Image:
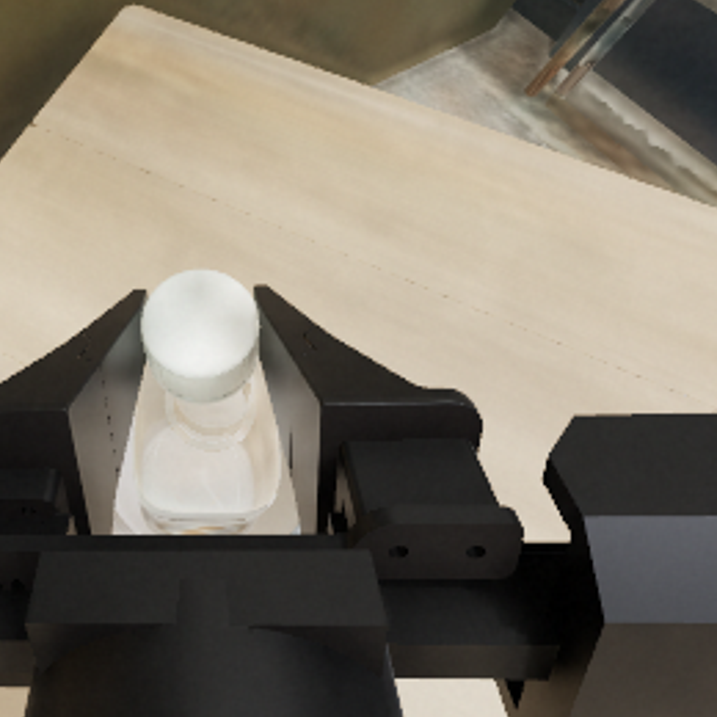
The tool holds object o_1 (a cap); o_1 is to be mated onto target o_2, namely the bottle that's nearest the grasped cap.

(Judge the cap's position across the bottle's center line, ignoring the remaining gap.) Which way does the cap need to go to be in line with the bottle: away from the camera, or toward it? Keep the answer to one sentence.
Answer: It needs to go toward the camera.

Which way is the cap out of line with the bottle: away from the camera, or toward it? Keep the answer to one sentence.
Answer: It is out of line away from the camera.

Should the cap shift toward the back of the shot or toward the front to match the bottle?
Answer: Toward the front

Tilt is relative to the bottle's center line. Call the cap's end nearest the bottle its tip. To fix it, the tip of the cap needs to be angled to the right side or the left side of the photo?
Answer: It needs to be angled to the left side.

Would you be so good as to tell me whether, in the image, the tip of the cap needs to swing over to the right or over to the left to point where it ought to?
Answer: It needs to swing 6° over to the left.

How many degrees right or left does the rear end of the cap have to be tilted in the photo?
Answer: 6° right.

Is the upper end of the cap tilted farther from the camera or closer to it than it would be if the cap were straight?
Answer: farther

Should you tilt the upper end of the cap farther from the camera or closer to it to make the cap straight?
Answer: closer

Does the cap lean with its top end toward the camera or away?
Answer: away

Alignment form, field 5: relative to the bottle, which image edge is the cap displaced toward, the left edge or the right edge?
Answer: Left edge
